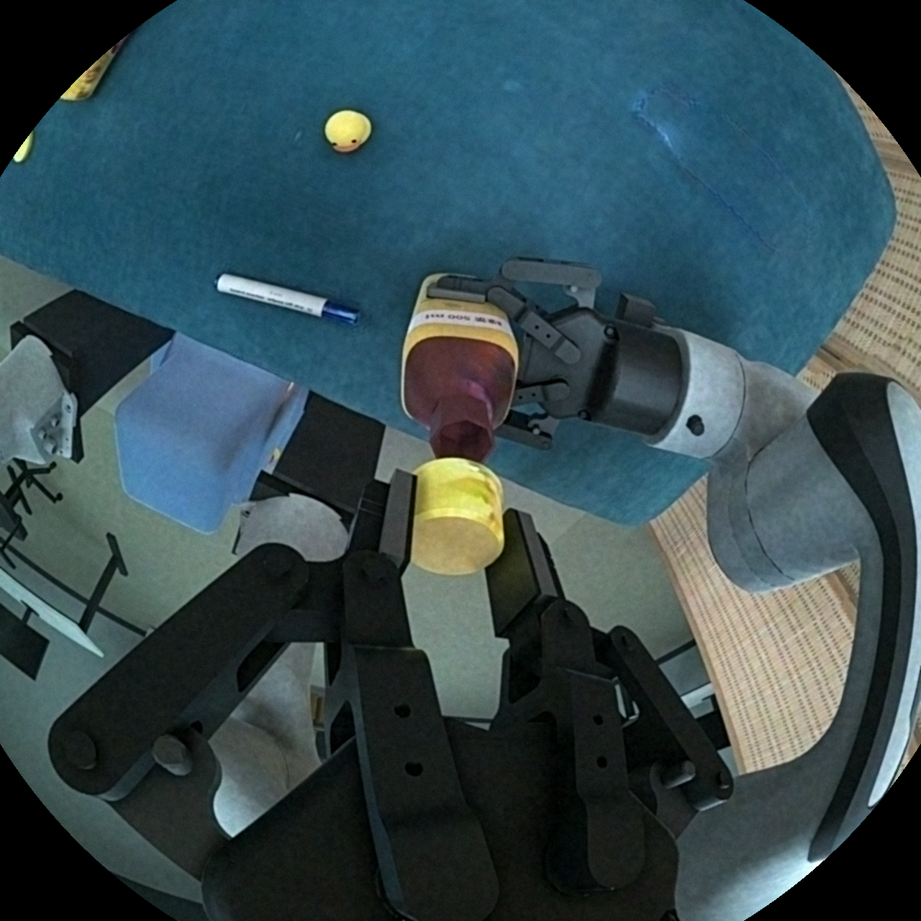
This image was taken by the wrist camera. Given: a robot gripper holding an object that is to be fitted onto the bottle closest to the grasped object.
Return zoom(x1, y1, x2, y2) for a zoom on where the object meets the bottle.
zoom(320, 320, 600, 600)
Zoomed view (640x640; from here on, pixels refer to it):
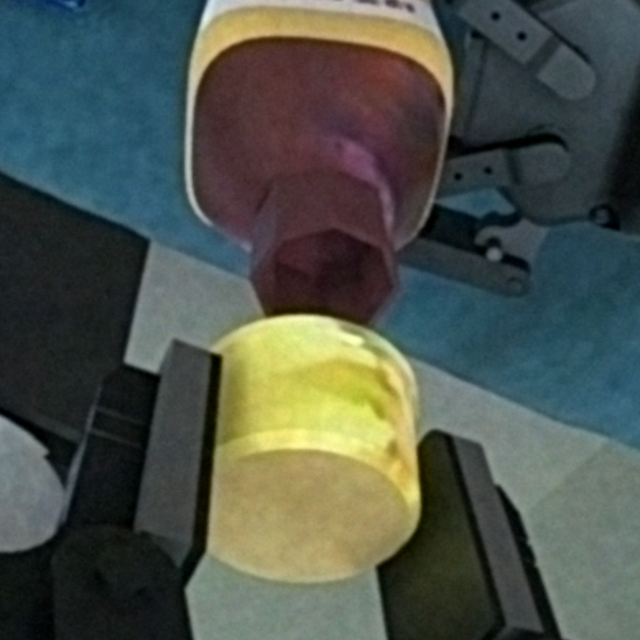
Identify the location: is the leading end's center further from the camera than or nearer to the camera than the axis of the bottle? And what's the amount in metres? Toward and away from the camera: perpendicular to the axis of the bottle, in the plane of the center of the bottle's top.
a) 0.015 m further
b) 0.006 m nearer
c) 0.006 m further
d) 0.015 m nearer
b
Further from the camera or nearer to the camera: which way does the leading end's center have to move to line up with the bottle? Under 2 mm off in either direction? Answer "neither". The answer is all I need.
Further
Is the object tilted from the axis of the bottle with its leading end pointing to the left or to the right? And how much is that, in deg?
1.6° right
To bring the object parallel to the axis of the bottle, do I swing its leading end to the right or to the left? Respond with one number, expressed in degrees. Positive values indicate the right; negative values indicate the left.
-1.6
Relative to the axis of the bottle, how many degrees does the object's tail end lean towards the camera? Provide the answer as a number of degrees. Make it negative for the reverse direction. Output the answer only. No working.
2.3
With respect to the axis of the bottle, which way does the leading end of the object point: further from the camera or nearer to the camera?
Further
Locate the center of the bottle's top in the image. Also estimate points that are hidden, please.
(326, 285)
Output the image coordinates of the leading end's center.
(304, 401)
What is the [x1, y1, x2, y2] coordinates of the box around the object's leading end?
[191, 312, 417, 476]
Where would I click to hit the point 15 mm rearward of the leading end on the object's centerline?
(302, 478)
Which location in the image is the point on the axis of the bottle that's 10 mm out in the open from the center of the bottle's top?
(328, 320)
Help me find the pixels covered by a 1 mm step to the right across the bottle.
5.5
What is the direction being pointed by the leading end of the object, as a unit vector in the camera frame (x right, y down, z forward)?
[0.00, -0.61, 0.79]
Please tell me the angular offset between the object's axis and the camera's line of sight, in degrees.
43.0
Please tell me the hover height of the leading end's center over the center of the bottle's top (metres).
0.035
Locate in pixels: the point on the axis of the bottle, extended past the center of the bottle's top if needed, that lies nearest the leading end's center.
(334, 426)
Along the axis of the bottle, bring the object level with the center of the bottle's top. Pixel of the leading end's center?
(301, 261)
